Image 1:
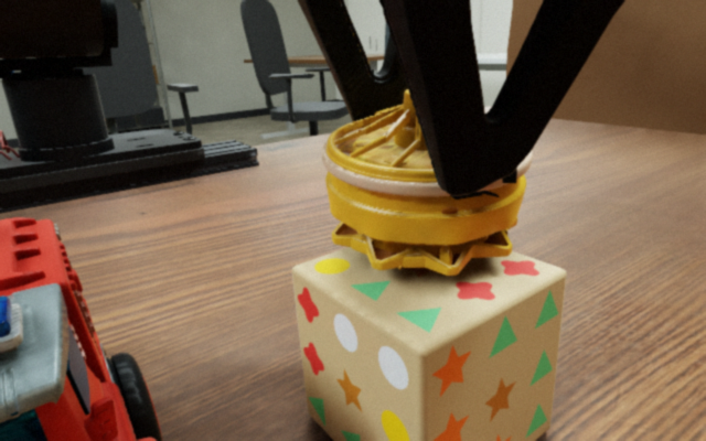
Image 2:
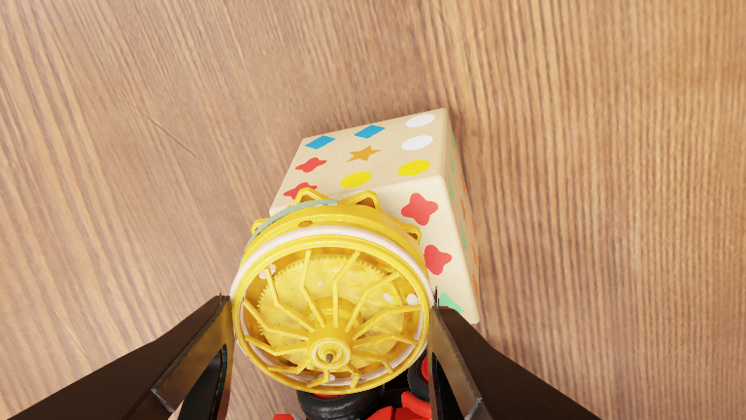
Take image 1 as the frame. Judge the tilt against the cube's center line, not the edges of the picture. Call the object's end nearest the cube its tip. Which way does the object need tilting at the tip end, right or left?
Right
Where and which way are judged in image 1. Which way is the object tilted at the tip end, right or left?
Left
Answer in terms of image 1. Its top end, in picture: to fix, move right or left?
left
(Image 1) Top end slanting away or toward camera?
toward
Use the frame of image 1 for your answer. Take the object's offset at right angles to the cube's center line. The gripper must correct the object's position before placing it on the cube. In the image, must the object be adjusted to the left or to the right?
To the right
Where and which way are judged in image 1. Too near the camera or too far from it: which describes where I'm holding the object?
Too far from it.
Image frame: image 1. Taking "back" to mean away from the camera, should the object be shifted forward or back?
forward
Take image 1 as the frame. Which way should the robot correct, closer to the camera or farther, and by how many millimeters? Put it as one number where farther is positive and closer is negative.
-12.0 mm
